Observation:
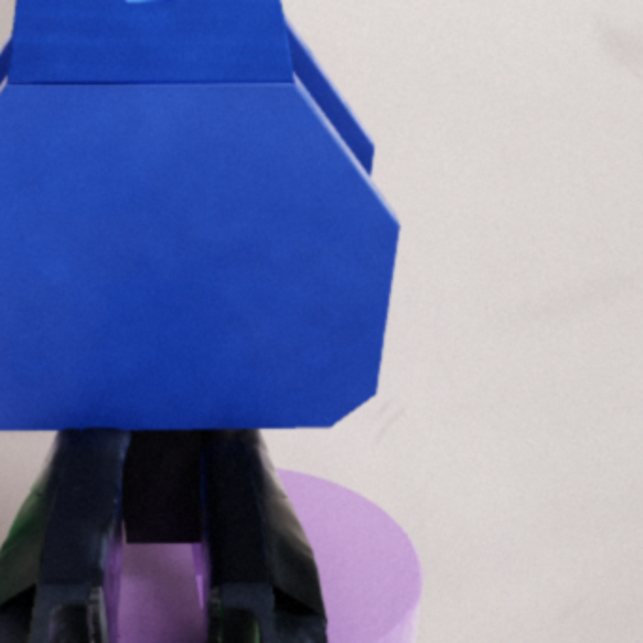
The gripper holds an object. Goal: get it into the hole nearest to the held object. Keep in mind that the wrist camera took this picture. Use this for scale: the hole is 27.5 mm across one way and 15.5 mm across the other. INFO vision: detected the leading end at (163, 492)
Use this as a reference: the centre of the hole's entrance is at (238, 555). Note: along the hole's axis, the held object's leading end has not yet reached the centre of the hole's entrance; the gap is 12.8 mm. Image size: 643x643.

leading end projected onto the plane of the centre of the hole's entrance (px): (165, 555)

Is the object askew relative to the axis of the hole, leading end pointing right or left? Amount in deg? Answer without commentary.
0°

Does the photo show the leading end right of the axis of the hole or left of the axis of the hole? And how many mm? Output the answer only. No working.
left, 12.5 mm

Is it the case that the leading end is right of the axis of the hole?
no
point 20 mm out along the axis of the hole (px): (240, 454)

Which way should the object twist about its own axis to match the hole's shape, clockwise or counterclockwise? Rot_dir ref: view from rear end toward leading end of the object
counterclockwise

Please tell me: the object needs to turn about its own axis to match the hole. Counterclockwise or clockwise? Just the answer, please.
counterclockwise

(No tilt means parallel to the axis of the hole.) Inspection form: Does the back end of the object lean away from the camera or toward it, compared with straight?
The back end leans 11° toward the camera.

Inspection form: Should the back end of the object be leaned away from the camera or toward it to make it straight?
The back end should be leaned 11° away from the camera.

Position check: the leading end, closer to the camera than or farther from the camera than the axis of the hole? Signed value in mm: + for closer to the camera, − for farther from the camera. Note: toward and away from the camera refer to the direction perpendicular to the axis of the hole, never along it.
-0.1

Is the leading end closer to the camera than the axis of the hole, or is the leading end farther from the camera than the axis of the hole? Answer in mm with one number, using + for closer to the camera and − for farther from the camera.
-0.1
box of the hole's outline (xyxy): [186, 509, 297, 609]
